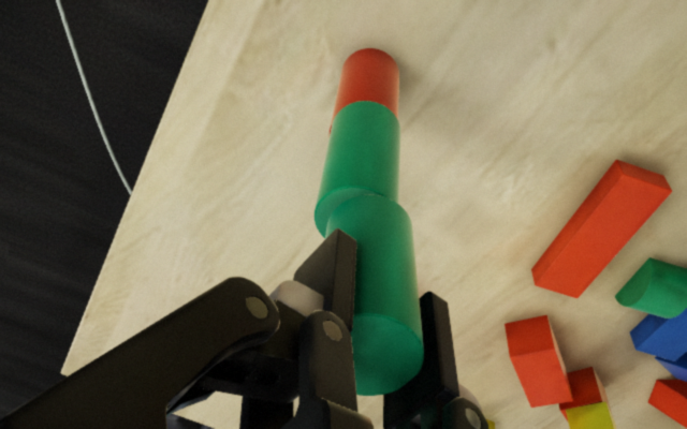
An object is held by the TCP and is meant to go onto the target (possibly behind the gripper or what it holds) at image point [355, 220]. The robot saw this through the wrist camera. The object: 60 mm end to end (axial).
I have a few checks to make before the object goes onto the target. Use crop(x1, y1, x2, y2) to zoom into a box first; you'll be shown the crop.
crop(190, 79, 540, 429)
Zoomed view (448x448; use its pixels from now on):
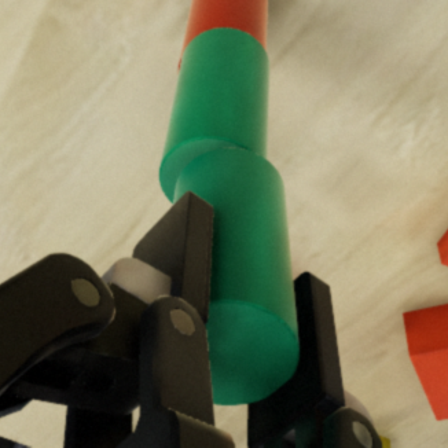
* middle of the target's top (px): (212, 181)
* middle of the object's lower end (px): (230, 194)
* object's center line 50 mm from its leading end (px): (227, 323)
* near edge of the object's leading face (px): (234, 146)
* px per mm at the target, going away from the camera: 2.8
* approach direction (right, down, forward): [0.09, -0.63, 0.77]
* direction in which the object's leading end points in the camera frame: [0.05, -0.53, 0.85]
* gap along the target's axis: 3.9 mm
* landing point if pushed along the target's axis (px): (230, 184)
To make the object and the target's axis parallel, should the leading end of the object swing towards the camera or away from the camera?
towards
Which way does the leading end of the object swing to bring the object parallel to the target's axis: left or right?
right
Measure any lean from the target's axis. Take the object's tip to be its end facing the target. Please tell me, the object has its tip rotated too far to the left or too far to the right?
Too far to the left.
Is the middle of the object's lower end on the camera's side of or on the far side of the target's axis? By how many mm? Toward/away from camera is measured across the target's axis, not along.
far side, 0.7 mm
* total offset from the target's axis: 5.1 mm
